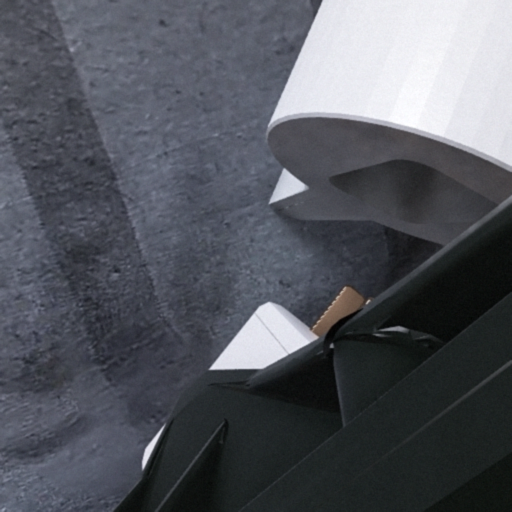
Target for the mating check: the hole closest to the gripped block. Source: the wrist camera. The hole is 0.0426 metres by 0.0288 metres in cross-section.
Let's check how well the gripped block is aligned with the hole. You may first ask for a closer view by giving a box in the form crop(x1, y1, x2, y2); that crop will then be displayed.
crop(232, 110, 512, 390)
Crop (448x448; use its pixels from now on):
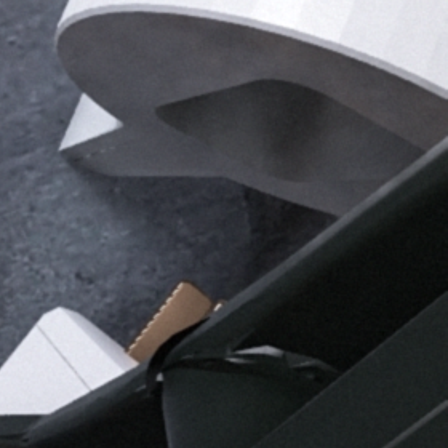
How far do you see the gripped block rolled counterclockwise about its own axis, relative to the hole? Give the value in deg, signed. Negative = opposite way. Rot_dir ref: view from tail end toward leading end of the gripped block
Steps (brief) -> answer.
Across its leading end, its midline runs from (202, 285) to (233, 312)
Matched to the hole, that would run from (202, 285) to (233, 312)
So it's rolled about 0°
=> 0
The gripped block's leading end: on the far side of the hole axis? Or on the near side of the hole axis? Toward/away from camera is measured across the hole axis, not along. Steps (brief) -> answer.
Leading end at (218, 299), hole at (282, 138)
Gap along the axis ≈ 26.0 mm
Pushed straight in, it lands at (287, 127)
Its miss has a component of 12.1 px to the near side
Scale that way ≈ 2.12 px/mm
Offset = 12.1 / 2.12 = 5.7 mm
=> Near side
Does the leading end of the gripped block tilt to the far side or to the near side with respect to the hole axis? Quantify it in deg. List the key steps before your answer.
If it were straight, the gripped block would be seen about 84° from end-on
It's seen about 85° from end-on
Its tail end leans 85 - 84 = 1° to the far side, so its leading end points to the near side
=> 1 degree to the near side
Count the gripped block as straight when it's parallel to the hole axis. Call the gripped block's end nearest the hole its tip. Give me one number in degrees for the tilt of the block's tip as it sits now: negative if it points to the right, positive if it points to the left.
-16°
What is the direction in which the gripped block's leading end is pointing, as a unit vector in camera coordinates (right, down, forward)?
[0.63, -0.78, 0.01]
